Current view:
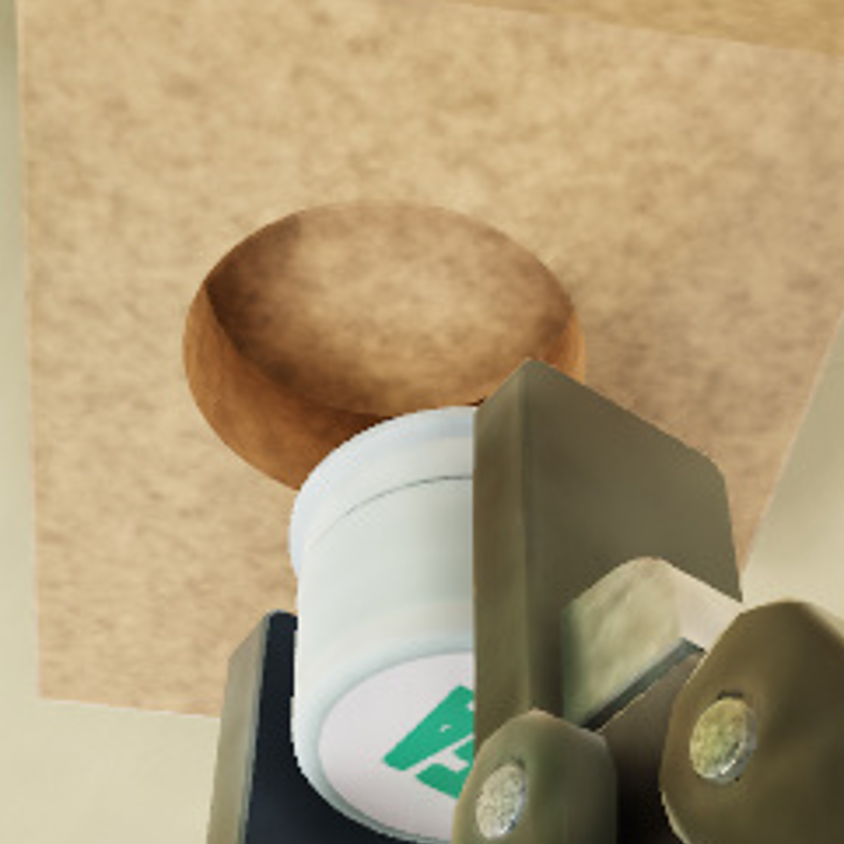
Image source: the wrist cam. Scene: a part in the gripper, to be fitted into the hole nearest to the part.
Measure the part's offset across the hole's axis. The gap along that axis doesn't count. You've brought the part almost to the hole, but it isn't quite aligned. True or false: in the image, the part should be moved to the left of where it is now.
True
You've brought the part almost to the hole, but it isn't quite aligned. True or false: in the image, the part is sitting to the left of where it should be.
False
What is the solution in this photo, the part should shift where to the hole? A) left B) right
A
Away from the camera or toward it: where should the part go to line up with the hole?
Toward it
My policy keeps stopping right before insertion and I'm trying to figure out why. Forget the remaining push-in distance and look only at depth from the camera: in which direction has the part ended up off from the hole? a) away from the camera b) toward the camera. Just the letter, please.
a
